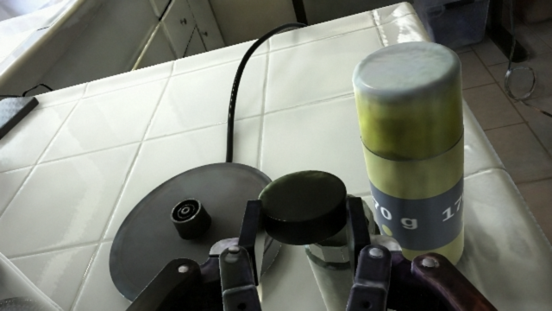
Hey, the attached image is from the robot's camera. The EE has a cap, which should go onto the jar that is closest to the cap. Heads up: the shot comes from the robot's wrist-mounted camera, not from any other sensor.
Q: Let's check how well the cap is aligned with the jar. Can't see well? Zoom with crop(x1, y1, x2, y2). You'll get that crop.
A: crop(200, 71, 440, 311)
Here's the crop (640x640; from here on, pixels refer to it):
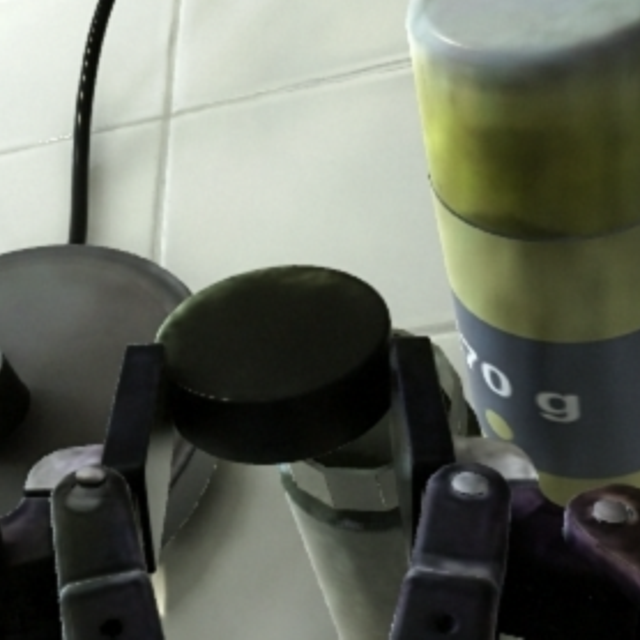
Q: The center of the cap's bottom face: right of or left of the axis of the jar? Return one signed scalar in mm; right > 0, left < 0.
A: -15
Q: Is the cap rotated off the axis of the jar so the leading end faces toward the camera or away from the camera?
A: toward
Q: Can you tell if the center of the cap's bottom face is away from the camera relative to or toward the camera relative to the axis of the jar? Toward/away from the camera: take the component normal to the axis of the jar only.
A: toward
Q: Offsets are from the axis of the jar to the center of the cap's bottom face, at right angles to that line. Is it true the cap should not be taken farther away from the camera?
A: No
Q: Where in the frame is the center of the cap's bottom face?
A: (283,388)
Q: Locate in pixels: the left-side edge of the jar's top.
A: (271,425)
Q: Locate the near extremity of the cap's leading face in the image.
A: (304,464)
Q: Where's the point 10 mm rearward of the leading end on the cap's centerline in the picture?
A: (273,346)
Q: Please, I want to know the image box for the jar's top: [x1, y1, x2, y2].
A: [270, 327, 460, 475]
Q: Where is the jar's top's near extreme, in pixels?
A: (390,472)
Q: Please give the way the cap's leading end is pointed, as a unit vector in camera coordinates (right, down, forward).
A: [0.21, 0.85, 0.47]
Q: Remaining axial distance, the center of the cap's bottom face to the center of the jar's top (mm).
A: 13 mm
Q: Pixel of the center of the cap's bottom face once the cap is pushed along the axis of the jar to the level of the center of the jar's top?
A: (297,432)
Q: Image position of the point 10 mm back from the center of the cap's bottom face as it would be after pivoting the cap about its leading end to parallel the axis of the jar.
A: (270,353)
